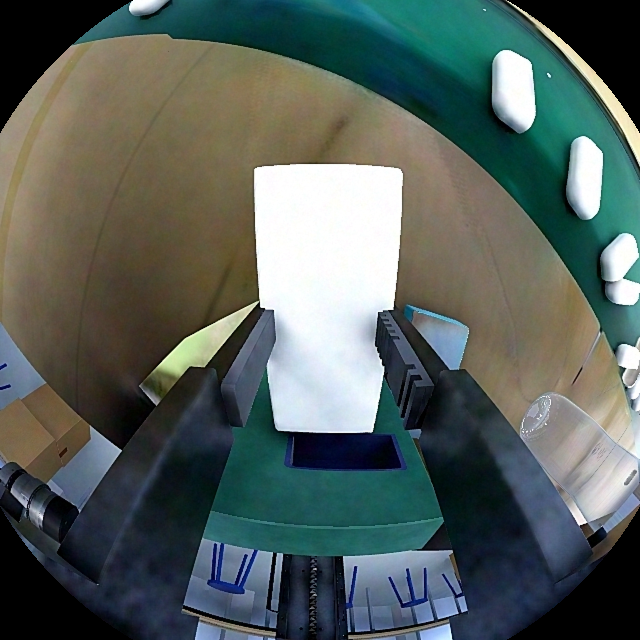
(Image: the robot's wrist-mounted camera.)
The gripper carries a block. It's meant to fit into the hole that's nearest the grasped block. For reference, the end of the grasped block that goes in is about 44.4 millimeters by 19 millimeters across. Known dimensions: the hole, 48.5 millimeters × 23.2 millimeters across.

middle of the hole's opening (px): [345, 450]
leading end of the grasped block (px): [324, 419]
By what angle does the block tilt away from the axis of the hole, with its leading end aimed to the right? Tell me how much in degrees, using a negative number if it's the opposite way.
4
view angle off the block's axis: 45°
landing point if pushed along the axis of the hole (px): [322, 432]
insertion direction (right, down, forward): [-0.08, 0.96, 0.26]
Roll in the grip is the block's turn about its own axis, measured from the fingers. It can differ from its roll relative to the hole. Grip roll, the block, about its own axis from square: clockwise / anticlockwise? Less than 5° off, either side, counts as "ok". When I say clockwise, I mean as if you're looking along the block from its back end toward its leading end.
ok
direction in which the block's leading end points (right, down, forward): [0.00, 0.92, 0.38]
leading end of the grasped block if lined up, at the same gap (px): [348, 438]
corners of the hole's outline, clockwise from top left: [294, 431], [390, 435], [402, 468], [289, 465]
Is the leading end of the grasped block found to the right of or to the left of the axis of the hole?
left
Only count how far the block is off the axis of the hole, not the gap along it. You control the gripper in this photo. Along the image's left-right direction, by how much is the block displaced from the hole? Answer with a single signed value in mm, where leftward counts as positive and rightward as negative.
+12.0 mm
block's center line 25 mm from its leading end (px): [325, 377]
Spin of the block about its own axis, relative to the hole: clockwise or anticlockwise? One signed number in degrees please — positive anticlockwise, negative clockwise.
-1
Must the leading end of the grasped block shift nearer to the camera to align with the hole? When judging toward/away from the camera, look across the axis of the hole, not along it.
yes
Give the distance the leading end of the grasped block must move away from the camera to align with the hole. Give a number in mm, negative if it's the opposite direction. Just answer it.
-11.0
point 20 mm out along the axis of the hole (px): [352, 417]
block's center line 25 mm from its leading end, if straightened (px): [329, 374]
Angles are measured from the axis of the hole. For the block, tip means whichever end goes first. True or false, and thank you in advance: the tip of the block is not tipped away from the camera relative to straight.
False
